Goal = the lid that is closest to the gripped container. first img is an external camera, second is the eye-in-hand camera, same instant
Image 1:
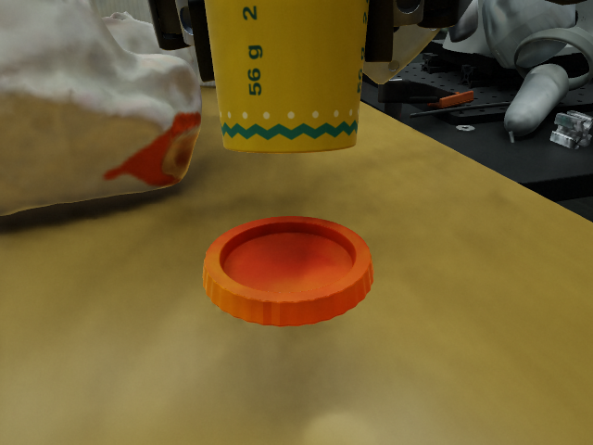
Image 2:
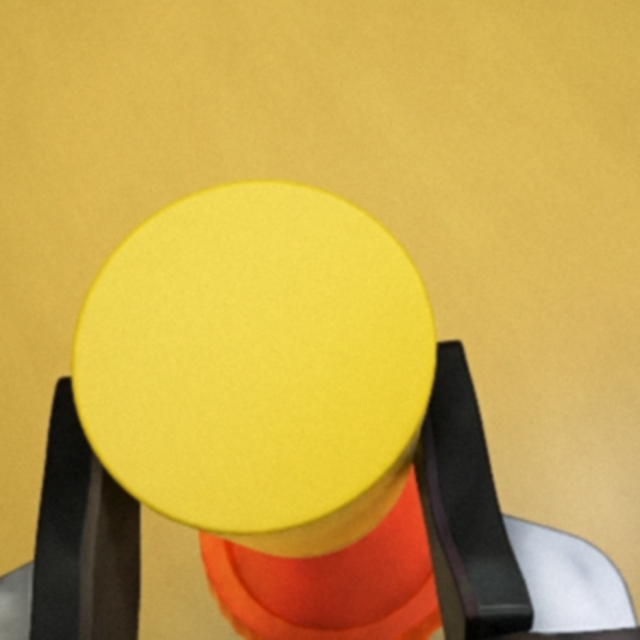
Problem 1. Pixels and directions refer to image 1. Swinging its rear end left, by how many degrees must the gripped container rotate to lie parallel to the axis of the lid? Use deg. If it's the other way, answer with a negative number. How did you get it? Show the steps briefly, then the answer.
Bottom at (290, 145)
30 mm back along its center line: (287, 23)
If it were straight, that would be at (286, 22)
The difference has a component of 0.9 px right
At about 4.16 px/mm, that's 0.9 / 4.16 = 0.2 mm
Its rear end leans asin(0.2 / 30) = 0° that way
Answer: 0

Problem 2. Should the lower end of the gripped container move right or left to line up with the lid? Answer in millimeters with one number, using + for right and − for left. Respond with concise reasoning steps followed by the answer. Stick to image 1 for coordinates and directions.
Bottom at (290, 145), lid at (287, 252)
Gap along the axis ≈ 32.0 mm
Pushed straight in, it lands at (292, 251)
Its miss has a component of 5.0 px right
Scale that way ≈ 3.44 px/mm
Offset = 5.0 / 3.44 = 1.5 mm
Answer: -1.5

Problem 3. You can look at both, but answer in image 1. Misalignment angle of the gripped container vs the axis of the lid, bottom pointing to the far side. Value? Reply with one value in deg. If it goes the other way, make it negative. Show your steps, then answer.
If it were straight, the gripped container would be seen about 71° from end-on
It's seen about 84° from end-on
Its rear end leans 84 - 71 = 13° to the far side, so its bottom points to the near side
Answer: -13

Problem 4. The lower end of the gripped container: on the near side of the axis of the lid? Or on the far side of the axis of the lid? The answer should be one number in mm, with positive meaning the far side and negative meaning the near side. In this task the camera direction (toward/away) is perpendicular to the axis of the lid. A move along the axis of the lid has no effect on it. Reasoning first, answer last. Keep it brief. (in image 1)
Image 1: bottom at (290, 145), lid at (287, 252)
Image 2: bottom at (299, 441), lid at (334, 514)
Let g be the gap along the axis, d the offset away from image 1's camera, and s the offset to the right in image 1
s ≈ 1.5 mm
In image 1 it looks 27.9 mm out along the axis: 0.86 g + 0.51 d = 27.9
In image 2 it looks 11.8 mm out along the axis: 0.38 g - 0.92 d + 0.11 s = 11.8
Solving: g = 32.1 mm, d = 0.6 mm
Answer: 0.6
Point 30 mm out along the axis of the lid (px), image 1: (284, 154)
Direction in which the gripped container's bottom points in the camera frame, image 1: [0.02, 0.97, 0.26]
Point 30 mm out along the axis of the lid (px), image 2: (310, 440)
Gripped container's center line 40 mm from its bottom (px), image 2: (262, 367)
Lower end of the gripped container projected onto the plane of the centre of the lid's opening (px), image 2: (326, 520)

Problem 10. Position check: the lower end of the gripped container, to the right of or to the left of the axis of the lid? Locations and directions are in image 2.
Left
